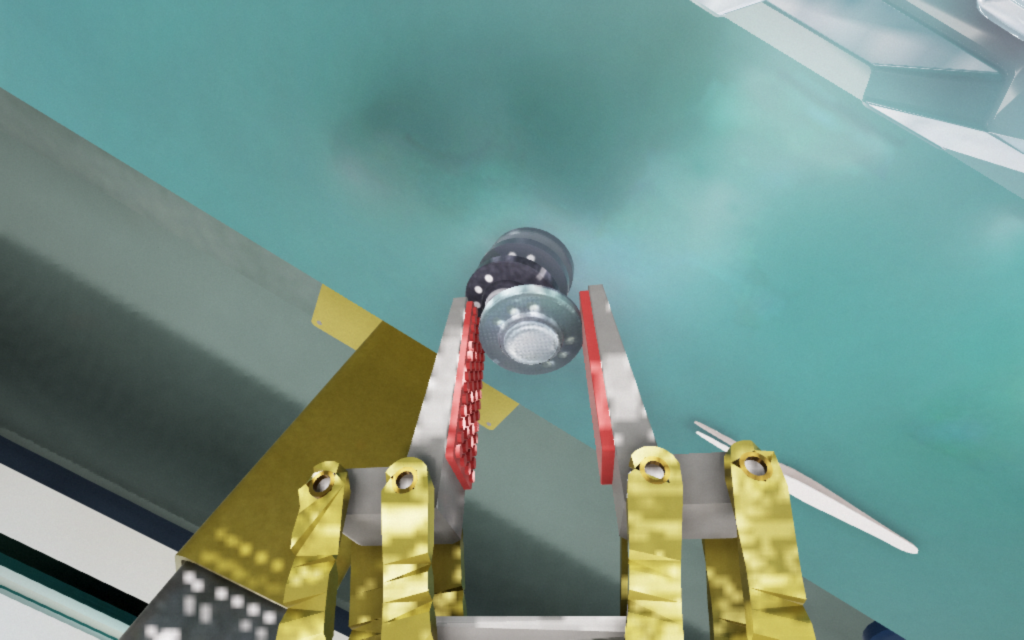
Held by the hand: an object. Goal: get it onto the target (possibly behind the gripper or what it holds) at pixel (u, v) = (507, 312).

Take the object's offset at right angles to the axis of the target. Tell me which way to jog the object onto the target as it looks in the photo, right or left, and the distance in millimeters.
Left, 10 millimeters

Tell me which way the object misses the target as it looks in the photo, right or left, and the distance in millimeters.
Right, 10 millimeters

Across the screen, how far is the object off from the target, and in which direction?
10 mm to the right

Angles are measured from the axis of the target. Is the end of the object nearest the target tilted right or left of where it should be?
left

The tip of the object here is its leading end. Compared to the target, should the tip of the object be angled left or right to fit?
Right.

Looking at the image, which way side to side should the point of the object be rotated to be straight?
Right
